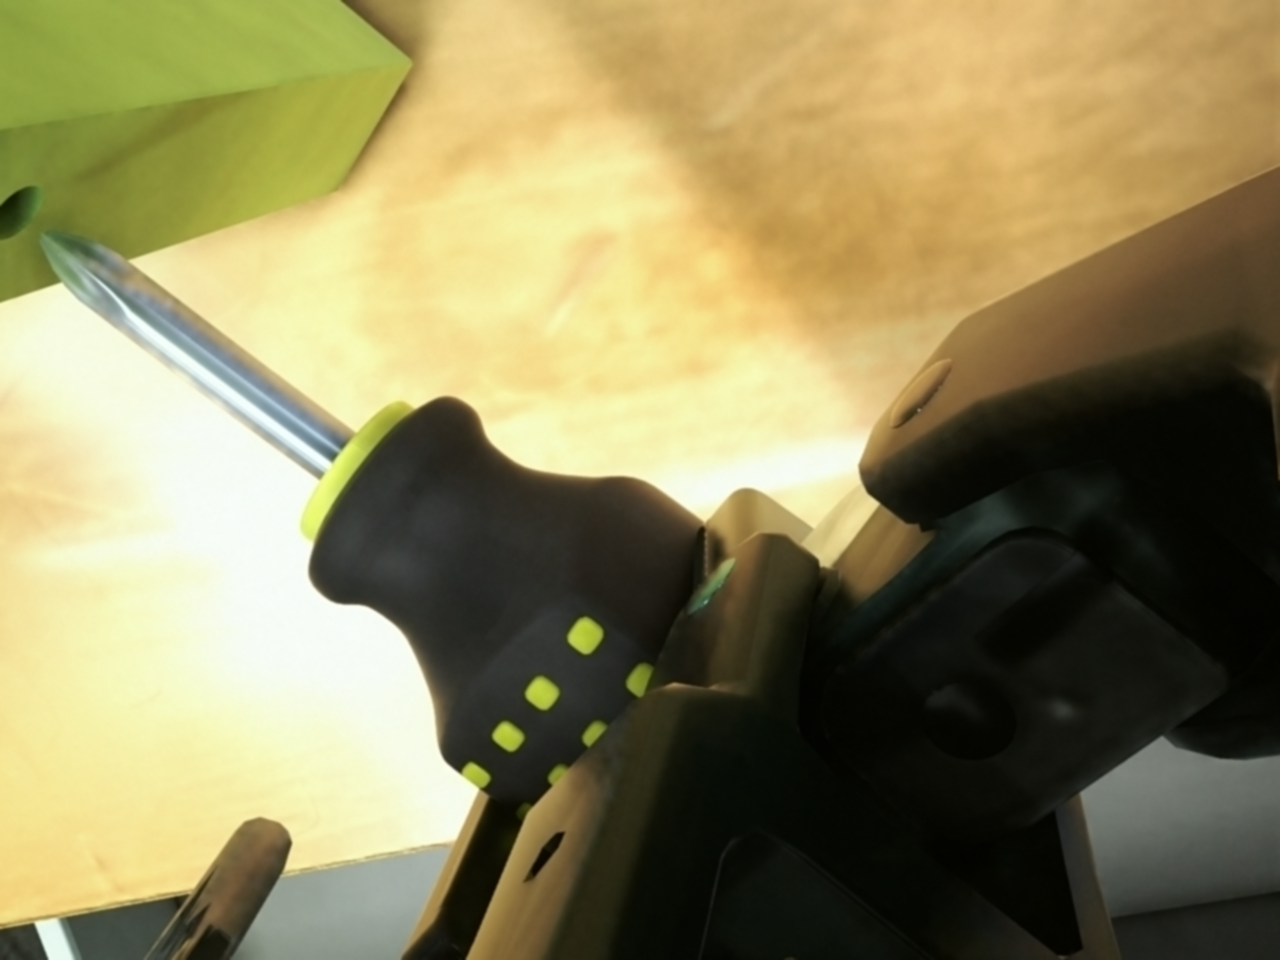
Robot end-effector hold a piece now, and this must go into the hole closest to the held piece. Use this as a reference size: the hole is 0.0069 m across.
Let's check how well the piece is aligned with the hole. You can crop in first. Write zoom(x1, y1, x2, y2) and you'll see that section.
zoom(0, 120, 320, 440)
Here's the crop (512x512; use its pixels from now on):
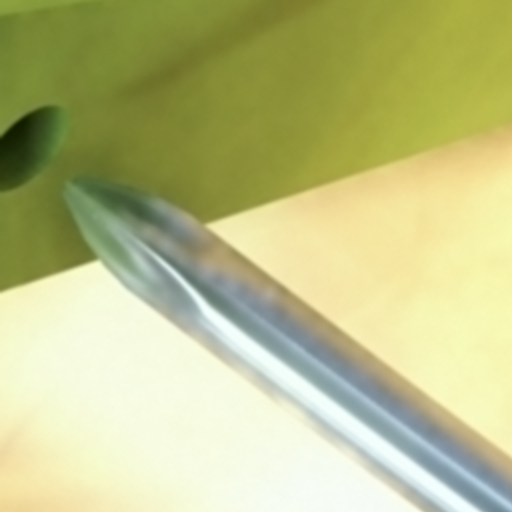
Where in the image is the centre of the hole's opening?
[26, 149]
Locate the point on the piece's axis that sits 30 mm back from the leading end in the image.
[449, 470]
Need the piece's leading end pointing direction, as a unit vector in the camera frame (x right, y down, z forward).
[-0.80, -0.60, 0.01]
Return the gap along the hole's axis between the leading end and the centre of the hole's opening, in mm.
3 mm
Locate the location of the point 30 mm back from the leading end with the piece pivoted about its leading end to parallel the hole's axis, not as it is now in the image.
[442, 489]
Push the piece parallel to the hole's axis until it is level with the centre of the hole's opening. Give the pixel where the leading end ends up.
[28, 150]
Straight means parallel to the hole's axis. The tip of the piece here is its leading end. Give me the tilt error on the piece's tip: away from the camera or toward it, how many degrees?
Away from the camera, 3°
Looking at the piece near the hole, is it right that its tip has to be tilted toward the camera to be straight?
Yes
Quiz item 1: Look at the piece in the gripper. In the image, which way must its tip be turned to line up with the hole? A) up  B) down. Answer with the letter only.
A
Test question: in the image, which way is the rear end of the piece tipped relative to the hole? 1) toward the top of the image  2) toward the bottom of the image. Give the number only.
1
